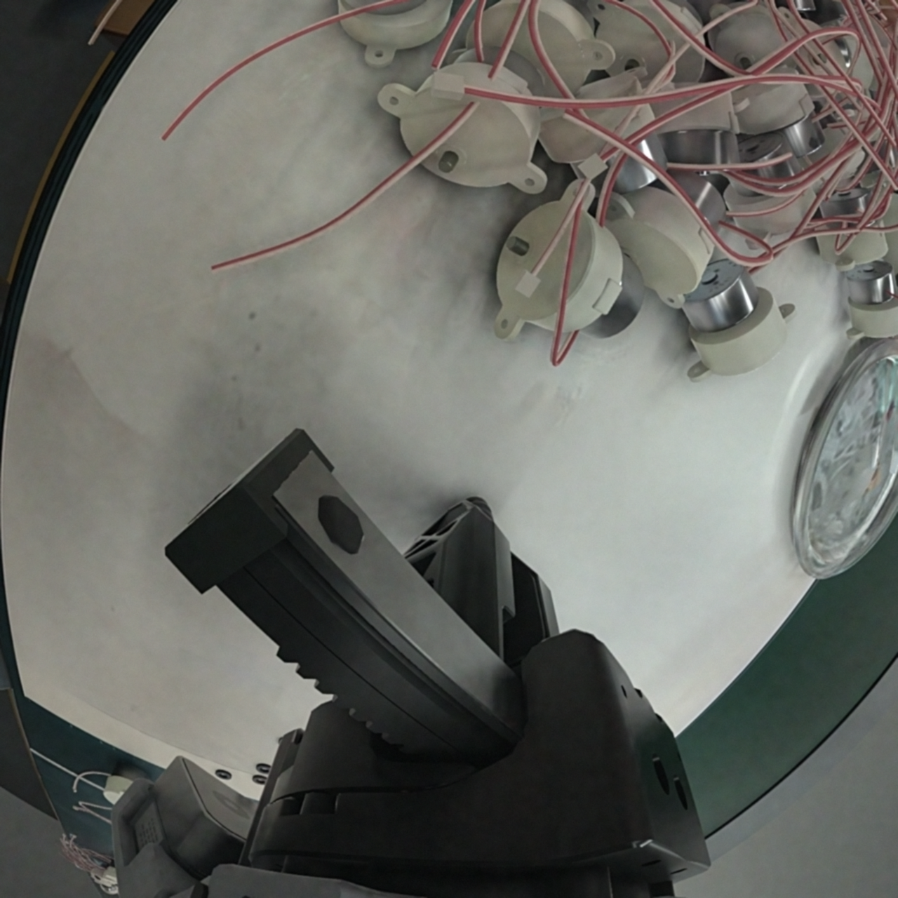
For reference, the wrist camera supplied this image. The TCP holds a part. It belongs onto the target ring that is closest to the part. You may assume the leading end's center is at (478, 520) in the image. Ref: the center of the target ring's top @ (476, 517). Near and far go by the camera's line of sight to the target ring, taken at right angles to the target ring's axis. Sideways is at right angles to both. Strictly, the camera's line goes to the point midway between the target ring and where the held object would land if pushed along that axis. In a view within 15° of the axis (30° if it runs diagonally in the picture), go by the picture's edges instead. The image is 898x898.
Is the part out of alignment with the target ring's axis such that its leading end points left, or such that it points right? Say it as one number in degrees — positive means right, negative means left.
13.8
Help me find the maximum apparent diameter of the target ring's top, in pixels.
32
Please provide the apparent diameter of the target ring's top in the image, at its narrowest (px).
27
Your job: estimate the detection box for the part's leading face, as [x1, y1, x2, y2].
[462, 506, 493, 533]
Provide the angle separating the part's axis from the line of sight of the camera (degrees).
33.4
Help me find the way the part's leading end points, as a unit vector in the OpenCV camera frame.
[0.08, -0.41, 0.91]
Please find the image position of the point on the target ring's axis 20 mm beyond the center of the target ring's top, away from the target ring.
(492, 553)
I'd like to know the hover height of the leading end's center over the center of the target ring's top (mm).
1.7
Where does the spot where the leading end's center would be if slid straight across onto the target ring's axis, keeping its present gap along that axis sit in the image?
(478, 519)
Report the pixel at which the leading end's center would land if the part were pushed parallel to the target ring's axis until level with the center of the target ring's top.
(476, 517)
